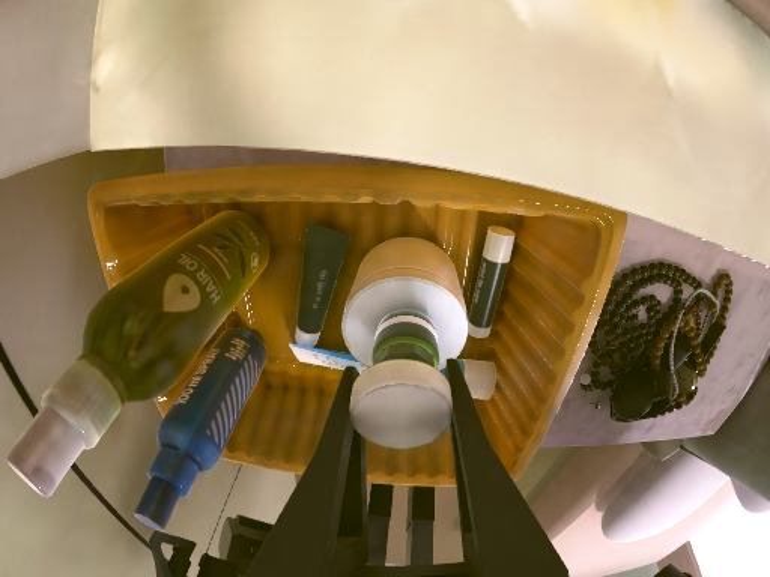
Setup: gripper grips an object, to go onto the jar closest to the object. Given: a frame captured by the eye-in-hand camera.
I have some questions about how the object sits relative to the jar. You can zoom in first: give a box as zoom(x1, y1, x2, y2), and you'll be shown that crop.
zoom(260, 250, 520, 510)
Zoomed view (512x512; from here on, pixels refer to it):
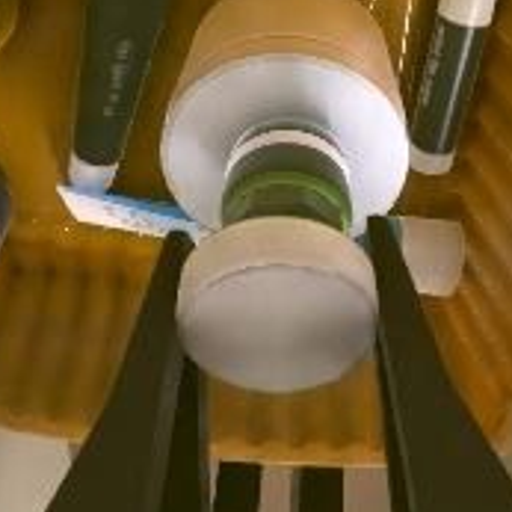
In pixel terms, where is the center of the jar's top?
[284, 250]
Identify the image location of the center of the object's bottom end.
[278, 290]
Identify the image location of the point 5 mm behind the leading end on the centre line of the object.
[278, 312]
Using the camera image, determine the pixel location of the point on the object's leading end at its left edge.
[179, 286]
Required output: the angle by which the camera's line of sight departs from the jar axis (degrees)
42 degrees
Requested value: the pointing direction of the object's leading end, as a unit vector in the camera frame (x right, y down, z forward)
[0.04, -0.43, 0.90]
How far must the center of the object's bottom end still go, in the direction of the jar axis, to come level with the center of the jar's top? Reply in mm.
28.2 mm
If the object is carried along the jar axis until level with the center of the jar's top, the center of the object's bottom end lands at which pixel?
[284, 187]
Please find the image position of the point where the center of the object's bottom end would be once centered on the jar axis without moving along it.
[278, 354]
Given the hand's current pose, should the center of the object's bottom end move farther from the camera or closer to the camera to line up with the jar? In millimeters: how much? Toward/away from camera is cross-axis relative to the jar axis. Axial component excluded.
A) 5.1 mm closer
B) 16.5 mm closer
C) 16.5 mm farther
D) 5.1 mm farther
C
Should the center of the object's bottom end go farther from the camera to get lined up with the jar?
Yes
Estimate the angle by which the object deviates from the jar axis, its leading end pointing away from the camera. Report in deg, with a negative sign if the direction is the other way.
2
